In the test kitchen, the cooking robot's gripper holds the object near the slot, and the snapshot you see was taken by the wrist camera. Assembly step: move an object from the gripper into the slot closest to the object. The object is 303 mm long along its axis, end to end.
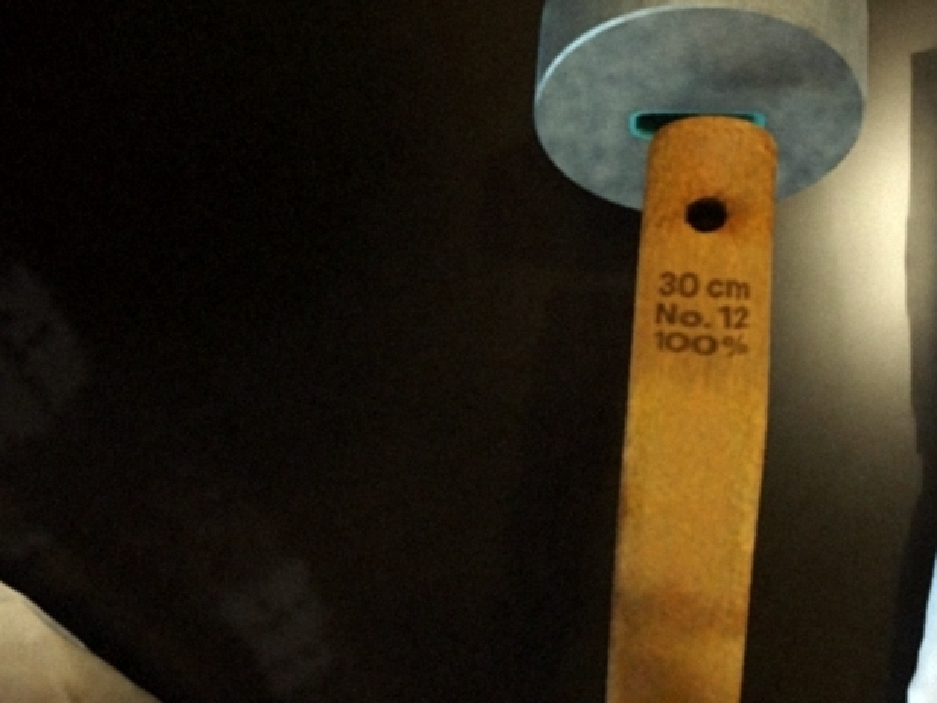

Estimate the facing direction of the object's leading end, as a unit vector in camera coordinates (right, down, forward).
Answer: [0.10, -0.95, 0.30]
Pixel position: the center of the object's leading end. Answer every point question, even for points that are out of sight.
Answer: [712, 129]
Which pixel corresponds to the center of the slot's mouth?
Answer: [696, 126]
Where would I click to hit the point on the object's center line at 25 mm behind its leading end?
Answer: [705, 250]
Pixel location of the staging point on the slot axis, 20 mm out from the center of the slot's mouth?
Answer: [691, 222]
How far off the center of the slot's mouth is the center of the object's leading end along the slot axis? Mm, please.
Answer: 8.8 mm
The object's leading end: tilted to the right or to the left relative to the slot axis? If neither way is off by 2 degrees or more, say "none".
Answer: none
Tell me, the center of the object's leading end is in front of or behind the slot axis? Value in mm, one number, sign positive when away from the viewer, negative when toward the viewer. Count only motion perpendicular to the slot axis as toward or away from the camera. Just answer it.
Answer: -11.5
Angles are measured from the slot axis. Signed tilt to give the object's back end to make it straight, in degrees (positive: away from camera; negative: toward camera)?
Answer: +5°
